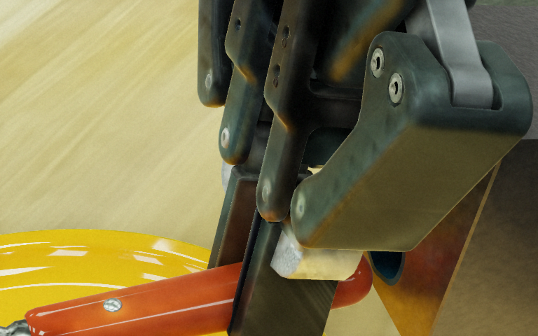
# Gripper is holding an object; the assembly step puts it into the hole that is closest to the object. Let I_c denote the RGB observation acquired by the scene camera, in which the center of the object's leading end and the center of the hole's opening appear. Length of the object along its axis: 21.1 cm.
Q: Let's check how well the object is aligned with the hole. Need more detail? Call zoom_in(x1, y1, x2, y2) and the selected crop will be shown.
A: zoom_in(170, 46, 460, 336)
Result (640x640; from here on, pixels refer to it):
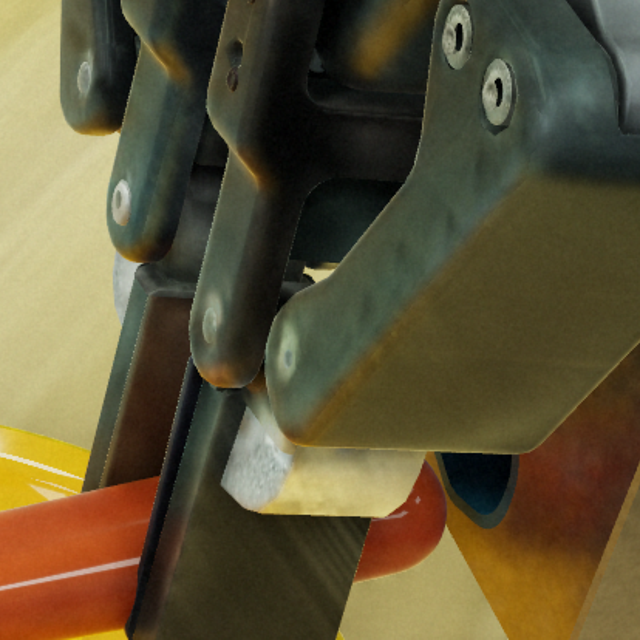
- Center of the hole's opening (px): (471, 432)
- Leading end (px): (438, 491)
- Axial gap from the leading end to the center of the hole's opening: 2.6 mm
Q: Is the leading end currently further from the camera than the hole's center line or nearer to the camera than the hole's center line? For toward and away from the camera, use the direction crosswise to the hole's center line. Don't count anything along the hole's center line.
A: Further
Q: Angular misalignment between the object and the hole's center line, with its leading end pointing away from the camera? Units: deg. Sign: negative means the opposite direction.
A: -6.0
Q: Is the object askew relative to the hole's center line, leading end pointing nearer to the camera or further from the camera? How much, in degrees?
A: Nearer, 6.0°
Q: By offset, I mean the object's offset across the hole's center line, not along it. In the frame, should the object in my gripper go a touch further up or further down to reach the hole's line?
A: up
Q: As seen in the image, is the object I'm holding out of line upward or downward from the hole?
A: downward
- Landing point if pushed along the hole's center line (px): (458, 490)
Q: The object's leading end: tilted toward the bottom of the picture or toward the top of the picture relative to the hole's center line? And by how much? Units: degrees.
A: Up, 7.9°
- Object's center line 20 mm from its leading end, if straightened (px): (278, 500)
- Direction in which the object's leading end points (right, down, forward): [0.94, -0.17, 0.30]
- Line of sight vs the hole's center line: 62.8°
